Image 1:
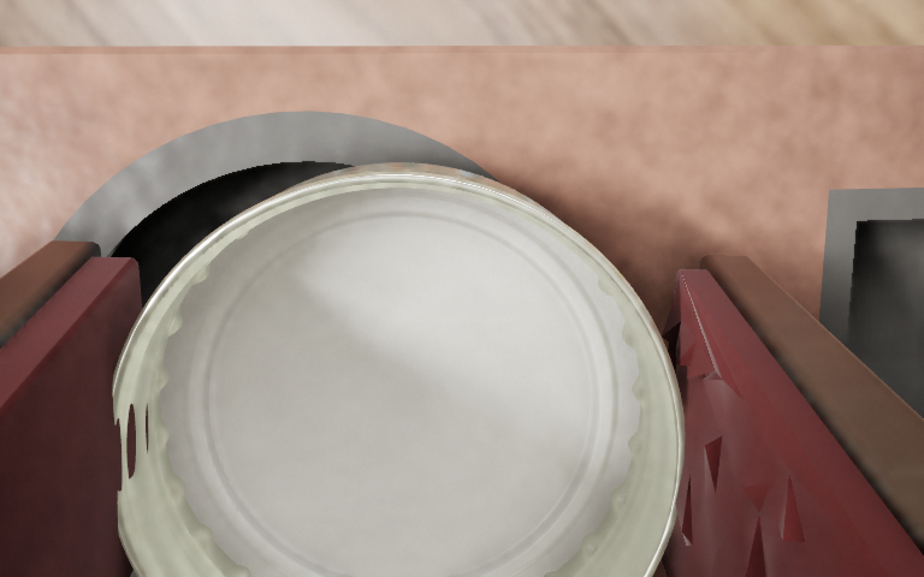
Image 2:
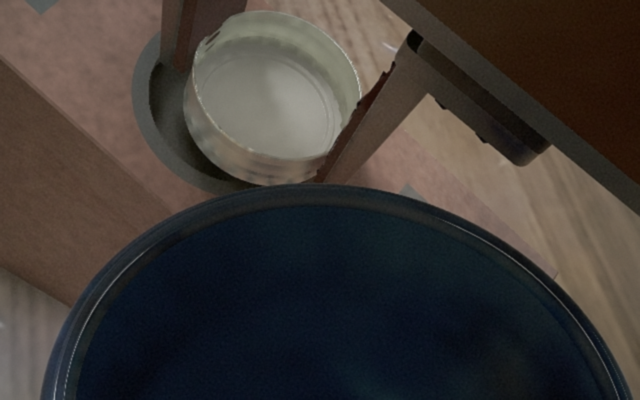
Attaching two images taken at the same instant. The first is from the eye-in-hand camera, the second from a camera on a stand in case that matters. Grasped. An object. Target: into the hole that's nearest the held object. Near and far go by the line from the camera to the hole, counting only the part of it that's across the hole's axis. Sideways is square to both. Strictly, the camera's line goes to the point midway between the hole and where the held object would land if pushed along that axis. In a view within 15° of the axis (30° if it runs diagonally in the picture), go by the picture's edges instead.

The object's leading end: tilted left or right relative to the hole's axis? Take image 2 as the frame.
right
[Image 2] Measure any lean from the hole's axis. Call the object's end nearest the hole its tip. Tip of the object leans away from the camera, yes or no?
No
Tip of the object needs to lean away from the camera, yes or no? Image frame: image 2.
Yes
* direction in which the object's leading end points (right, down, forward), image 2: [-0.31, 0.44, 0.84]
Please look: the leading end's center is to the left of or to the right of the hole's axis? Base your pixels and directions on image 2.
right
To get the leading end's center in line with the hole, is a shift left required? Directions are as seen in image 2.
yes
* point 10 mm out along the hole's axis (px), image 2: (246, 83)
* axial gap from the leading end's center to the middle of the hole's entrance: 3.6 mm
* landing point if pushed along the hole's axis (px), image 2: (258, 120)
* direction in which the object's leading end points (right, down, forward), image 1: [-0.03, -0.20, 0.98]
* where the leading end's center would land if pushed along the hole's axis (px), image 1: (398, 387)
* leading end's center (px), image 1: (402, 401)
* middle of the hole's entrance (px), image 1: (311, 405)
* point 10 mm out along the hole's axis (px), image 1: (312, 450)
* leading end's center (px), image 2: (263, 114)
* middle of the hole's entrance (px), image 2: (232, 103)
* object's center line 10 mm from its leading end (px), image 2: (275, 91)
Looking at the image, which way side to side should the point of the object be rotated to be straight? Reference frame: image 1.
Left
